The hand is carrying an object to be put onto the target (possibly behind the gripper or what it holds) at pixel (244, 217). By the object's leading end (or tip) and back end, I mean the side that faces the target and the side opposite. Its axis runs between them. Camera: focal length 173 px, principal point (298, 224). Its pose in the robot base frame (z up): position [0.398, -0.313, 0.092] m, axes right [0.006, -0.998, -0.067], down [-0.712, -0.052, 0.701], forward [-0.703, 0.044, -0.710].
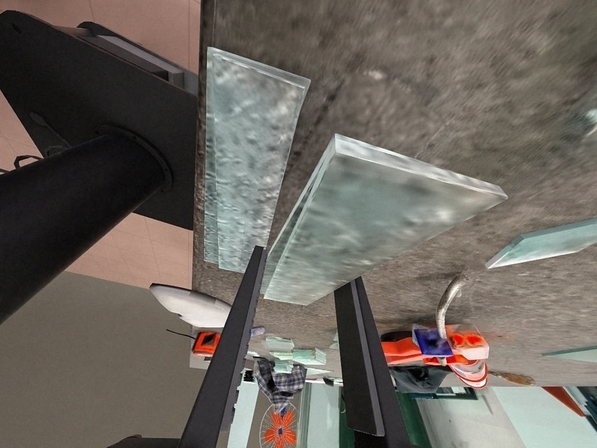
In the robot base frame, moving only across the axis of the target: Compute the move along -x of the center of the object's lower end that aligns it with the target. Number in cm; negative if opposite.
-0.9
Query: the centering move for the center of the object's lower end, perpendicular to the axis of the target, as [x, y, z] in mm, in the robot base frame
[8.6, 38.9, 0.0]
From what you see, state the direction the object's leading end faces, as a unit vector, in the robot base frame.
[0.19, -0.04, -0.98]
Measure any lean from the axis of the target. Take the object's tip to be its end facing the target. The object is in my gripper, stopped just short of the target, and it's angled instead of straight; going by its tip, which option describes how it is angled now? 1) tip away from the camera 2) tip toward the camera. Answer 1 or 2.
2
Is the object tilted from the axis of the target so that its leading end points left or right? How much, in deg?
Left, 1°
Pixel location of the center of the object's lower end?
(299, 264)
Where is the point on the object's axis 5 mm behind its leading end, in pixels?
(298, 273)
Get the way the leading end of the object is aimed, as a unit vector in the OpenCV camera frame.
[0.10, -0.82, 0.56]
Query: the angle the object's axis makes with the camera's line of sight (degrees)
69°
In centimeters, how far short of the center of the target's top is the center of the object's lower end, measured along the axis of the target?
2.8 cm
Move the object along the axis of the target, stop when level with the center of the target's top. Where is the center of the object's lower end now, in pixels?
(301, 229)
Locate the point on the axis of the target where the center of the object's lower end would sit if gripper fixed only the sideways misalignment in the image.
(229, 252)
